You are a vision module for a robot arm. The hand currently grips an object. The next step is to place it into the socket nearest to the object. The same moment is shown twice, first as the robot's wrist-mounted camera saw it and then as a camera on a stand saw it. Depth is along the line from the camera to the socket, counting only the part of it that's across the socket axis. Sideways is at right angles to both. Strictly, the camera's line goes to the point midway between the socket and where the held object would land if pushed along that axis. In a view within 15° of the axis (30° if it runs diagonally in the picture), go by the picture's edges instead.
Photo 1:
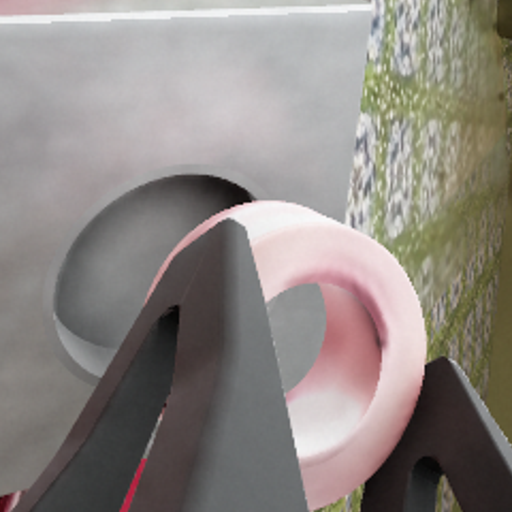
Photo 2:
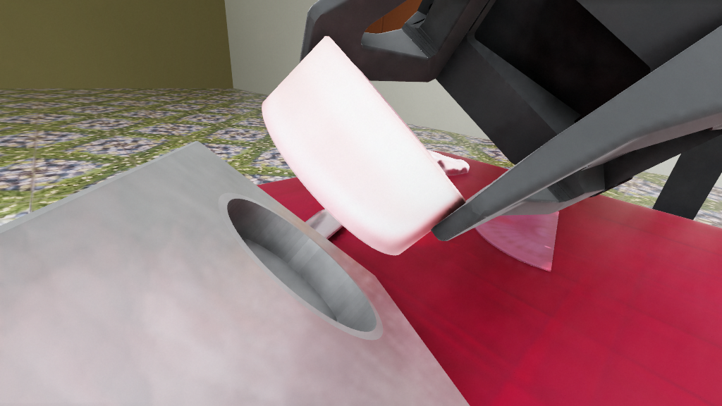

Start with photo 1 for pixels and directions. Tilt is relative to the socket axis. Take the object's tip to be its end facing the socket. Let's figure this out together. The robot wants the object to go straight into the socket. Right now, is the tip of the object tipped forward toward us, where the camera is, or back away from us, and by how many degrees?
Back away from us, 15 degrees.
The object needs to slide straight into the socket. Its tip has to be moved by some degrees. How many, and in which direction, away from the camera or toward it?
15 degrees, toward the camera.
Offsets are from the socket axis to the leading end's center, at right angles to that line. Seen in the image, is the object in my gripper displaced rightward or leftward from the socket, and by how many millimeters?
Rightward, 9 mm
